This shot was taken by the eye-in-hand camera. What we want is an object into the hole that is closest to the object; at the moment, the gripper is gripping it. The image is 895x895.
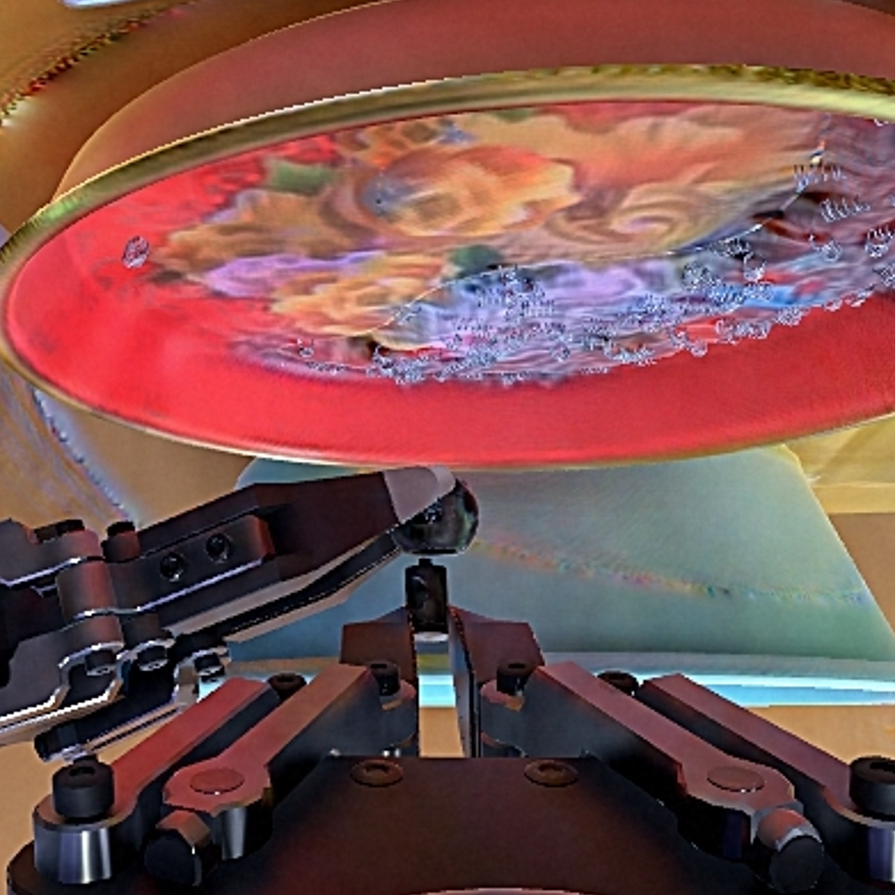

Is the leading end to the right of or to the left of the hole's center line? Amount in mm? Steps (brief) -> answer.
Leading end at (425, 559), hole at (434, 552)
Gap along the axis ≈ 1.0 mm
Pushed straight in, it lands at (425, 553)
Its miss has a component of 8.9 px left
Scale that way ≈ 5.12 px/mm
Offset = 8.9 / 5.12 = 1.7 mm
=> Left, 1.7 mm
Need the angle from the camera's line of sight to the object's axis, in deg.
76°
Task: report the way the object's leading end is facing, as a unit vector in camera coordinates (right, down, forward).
[0.00, -0.92, 0.40]
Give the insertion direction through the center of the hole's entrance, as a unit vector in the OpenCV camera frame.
[0.00, -0.96, 0.29]
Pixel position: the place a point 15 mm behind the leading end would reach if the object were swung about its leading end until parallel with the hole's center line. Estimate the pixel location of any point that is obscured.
(427, 636)
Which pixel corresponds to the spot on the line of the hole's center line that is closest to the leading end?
(434, 557)
